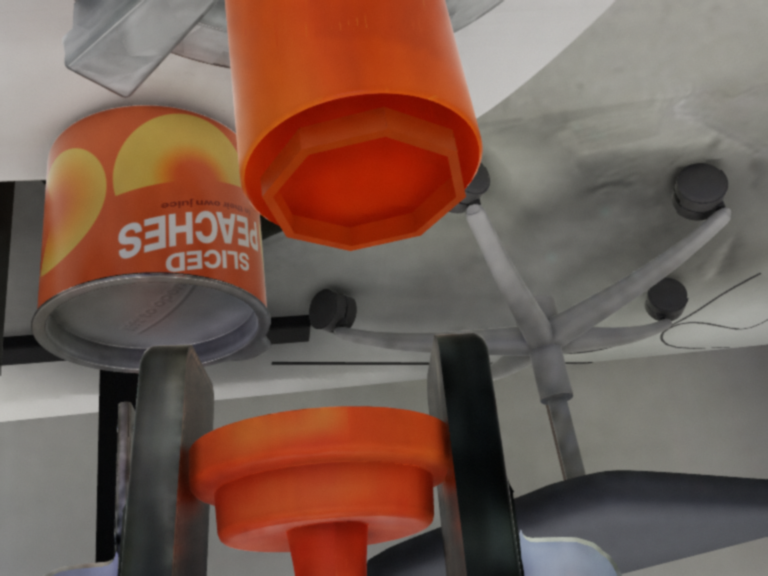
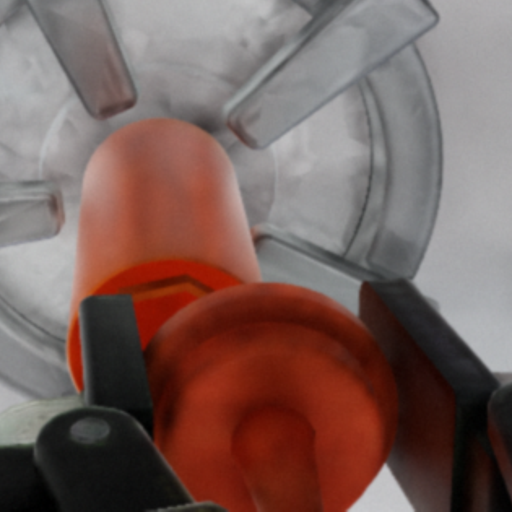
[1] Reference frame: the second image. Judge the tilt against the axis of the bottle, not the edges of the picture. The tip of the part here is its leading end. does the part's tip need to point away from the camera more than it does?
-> no
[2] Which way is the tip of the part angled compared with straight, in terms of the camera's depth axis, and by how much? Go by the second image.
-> Away from the camera, 2.2°
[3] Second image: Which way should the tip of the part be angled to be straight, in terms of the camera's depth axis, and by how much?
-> Toward the camera, 2.2°
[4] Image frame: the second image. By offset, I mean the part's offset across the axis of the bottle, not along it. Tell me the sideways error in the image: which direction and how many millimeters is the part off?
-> Right, 12 mm
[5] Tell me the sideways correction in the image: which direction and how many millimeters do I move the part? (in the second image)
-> Left, 12 mm
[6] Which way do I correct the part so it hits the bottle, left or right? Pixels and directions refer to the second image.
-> left
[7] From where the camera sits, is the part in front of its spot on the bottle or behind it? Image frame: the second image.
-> in front
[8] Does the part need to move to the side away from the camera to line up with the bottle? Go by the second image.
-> Yes
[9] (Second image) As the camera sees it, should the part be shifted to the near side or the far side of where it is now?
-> the far side
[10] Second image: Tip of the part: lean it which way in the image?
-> Right
